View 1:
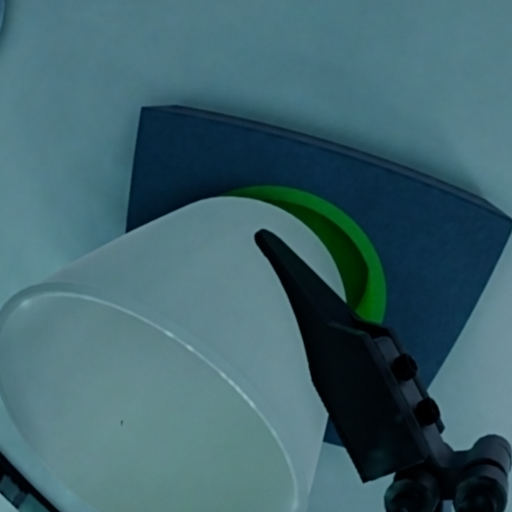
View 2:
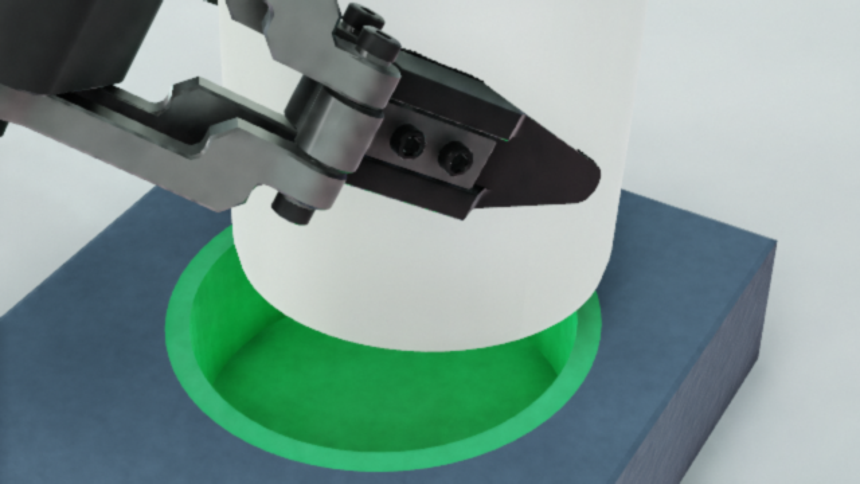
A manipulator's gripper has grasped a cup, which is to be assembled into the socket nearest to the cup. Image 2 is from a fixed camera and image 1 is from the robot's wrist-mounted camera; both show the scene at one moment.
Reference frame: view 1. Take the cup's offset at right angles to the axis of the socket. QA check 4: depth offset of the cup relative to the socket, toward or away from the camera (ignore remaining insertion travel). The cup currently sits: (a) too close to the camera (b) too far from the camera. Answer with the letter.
a
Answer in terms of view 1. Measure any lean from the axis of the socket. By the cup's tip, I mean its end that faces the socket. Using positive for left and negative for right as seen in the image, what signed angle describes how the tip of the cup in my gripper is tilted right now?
-7°
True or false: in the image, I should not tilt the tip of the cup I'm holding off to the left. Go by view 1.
False
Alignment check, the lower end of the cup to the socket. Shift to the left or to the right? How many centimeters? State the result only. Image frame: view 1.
right, 1.0 cm
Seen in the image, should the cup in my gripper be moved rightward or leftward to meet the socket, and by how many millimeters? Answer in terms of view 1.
Rightward, 10 mm
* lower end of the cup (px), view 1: [241, 298]
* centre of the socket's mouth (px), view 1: [270, 300]
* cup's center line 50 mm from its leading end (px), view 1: [176, 383]
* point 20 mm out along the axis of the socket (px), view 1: [260, 326]
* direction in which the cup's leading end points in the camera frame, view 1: [0.32, -0.48, 0.82]
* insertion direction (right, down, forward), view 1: [0.20, -0.50, 0.84]
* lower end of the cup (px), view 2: [422, 247]
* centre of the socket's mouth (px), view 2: [383, 311]
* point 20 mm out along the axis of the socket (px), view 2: [381, 235]
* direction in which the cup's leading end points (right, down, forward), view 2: [-0.04, 0.84, 0.54]
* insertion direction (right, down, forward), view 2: [0.00, 0.78, 0.63]
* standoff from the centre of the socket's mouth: 1.2 cm
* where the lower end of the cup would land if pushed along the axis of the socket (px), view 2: [422, 290]
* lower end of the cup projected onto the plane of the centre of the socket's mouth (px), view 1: [247, 285]
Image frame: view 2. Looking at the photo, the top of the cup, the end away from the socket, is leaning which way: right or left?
right
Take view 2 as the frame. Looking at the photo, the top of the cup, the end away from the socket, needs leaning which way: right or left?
left
